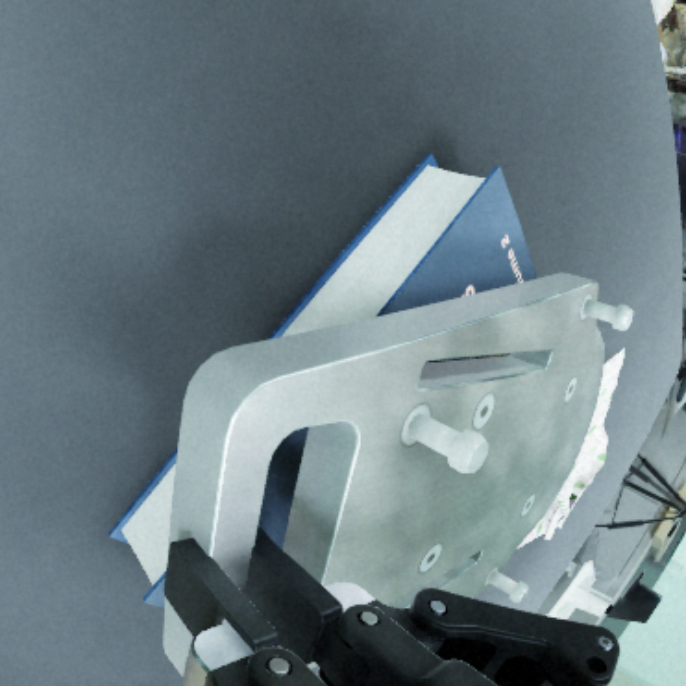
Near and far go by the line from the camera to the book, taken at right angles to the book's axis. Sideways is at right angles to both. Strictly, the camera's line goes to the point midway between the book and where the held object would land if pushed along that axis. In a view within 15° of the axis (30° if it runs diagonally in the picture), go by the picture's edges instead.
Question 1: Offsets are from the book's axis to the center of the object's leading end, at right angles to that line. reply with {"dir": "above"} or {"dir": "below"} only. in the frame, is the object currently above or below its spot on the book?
{"dir": "above"}
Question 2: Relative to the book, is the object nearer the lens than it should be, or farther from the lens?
Nearer
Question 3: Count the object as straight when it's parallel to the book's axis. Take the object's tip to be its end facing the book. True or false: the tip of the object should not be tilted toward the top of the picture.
False
